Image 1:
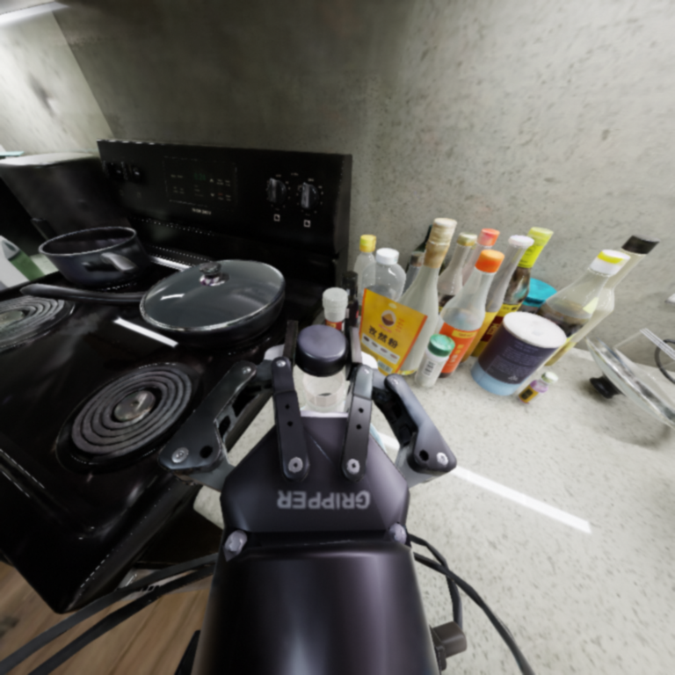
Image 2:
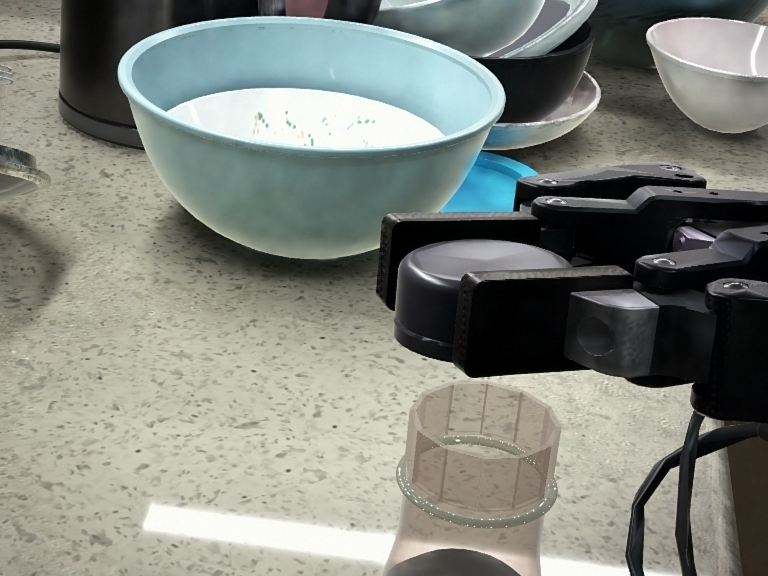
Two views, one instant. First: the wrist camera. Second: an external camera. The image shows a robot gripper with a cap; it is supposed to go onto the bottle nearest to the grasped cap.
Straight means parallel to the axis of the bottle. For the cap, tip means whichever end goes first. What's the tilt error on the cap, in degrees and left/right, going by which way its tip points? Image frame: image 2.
5° right
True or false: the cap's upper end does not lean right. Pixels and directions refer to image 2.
true
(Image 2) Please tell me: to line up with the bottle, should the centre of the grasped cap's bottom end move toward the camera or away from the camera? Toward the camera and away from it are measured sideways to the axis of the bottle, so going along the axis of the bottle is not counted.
Away
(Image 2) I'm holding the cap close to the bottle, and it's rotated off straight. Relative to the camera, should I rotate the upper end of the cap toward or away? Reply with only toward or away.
toward
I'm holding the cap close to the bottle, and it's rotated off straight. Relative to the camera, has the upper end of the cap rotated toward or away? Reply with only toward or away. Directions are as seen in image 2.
away
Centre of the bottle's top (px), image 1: (323, 379)
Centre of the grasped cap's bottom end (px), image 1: (320, 356)
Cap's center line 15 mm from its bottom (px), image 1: (322, 342)
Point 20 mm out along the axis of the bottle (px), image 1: (323, 363)
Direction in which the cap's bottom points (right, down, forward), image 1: [-0.18, 0.73, 0.65]
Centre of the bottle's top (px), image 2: (485, 418)
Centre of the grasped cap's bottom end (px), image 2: (483, 335)
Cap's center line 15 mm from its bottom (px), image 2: (486, 272)
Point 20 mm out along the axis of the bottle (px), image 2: (495, 343)
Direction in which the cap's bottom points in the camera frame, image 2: [-0.02, 0.95, 0.31]
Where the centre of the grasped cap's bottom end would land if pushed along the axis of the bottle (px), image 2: (472, 425)
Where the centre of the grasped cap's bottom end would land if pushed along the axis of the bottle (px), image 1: (321, 375)
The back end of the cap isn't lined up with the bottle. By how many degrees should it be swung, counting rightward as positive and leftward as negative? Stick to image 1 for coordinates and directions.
-9°
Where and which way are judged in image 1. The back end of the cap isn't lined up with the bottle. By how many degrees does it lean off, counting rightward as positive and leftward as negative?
+9°
